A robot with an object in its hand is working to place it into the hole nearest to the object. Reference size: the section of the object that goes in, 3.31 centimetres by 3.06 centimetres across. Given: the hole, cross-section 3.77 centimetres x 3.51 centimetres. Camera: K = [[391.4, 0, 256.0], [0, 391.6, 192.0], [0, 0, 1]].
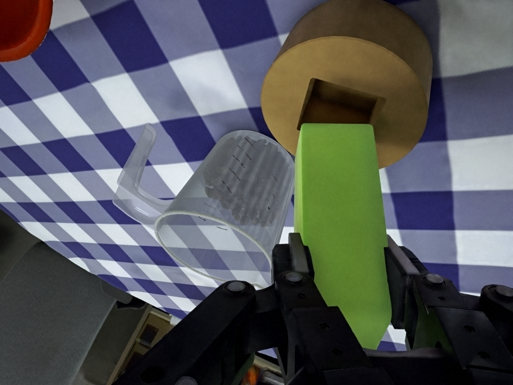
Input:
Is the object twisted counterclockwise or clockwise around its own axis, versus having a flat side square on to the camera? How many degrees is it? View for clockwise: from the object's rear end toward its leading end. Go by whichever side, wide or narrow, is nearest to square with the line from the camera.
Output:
12° clockwise
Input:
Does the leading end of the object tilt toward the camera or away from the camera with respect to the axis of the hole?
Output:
Toward
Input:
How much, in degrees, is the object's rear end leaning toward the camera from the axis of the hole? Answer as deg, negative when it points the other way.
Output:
-14
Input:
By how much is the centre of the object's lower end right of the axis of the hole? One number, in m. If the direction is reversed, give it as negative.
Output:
+0.0003
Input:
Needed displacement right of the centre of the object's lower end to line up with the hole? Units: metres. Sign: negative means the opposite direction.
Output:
-0.0003
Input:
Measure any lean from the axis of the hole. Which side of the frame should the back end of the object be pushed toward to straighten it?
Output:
Left
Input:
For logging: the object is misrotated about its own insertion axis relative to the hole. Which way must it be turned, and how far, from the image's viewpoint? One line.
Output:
clockwise 3 degrees
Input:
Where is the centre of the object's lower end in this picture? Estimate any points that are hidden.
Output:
(331, 139)
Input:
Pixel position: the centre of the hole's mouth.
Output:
(338, 115)
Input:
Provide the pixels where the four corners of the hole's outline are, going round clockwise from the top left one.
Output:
(309, 75), (387, 98), (363, 150), (296, 129)
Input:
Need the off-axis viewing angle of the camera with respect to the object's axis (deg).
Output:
58
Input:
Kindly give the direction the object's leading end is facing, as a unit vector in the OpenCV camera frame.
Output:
[0.02, -0.91, 0.42]
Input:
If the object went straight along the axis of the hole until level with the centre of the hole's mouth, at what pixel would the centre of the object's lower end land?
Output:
(338, 116)
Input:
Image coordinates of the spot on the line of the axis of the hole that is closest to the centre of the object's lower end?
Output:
(330, 138)
